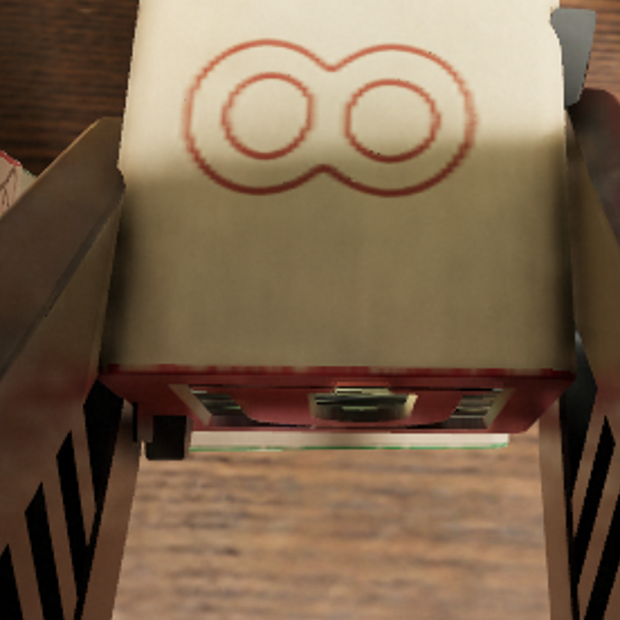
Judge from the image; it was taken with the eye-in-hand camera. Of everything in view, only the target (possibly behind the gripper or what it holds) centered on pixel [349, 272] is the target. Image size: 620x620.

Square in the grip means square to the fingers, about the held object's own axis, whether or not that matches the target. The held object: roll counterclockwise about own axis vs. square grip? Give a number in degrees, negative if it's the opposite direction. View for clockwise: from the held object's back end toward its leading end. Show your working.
Across its leading end, its midline runs from (179, 245) to (519, 250)
Square in the fingers, that would run from (178, 250) to (519, 246)
So it's rolled about 2° clockwise
Final answer: -2
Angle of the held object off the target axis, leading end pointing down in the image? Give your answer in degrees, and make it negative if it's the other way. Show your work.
Leading end at (350, 248)
20 mm back along its center line: (347, 179)
If it were straight, that would be at (365, 230)
The difference has a component of 51.8 px up in the image
At about 14.23 px/mm, that's 51.8 / 14.23 = 3.6 mm
Its back end leans asin(3.6 / 20) = 10° that way, so its leading end points down in the image
Final answer: 10
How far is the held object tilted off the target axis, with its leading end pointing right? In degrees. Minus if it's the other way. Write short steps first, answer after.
Leading end at (350, 248)
20 mm back along its center line: (347, 179)
If it were straight, that would be at (365, 230)
The difference has a component of 19.3 px left
At about 13.96 px/mm, that's 19.3 / 13.96 = 1.4 mm
Its back end leans asin(1.4 / 20) = 4° that way, so its leading end points right
Final answer: 4
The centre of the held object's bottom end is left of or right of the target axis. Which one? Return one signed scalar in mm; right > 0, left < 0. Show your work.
Leading end at (350, 248), target at (349, 272)
Gap along the axis ≈ 6.1 mm
Pushed straight on, it lands at (346, 252)
Its miss has a component of 3.1 px left
Scale that way ≈ 11.01 px/mm
Offset = 3.1 / 11.01 = 0.3 mm
Final answer: -0.3
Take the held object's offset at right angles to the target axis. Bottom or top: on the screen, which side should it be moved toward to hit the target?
bottom
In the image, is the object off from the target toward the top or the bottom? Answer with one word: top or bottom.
top
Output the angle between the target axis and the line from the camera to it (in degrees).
4 deg
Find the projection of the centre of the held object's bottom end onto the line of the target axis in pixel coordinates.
(353, 268)
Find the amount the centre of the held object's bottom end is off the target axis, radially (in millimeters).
1.7 mm
